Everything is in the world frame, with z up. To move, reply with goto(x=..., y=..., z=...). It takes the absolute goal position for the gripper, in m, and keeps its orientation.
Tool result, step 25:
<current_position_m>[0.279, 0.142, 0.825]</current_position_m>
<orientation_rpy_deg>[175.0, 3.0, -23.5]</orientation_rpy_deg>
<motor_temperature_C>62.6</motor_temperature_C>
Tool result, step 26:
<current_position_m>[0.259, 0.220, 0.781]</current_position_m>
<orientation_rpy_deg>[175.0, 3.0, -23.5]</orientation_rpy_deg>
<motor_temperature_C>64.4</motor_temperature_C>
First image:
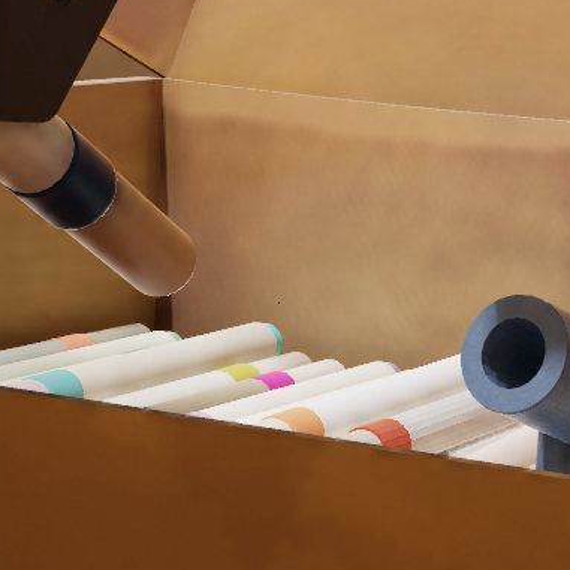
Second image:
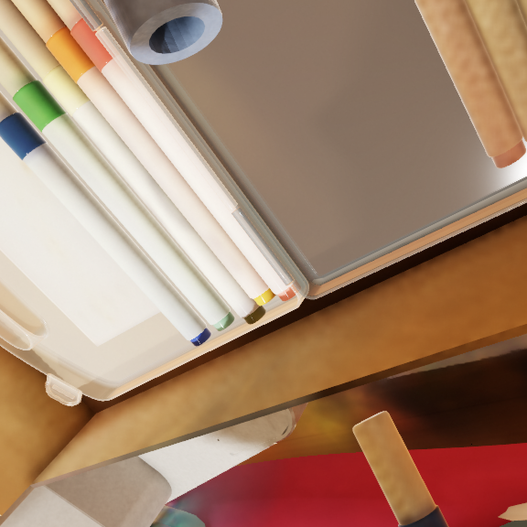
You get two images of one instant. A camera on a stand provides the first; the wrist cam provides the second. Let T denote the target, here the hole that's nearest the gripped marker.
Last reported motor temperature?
64.4 C
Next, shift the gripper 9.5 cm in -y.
goto(x=0.259, y=0.125, z=0.781)
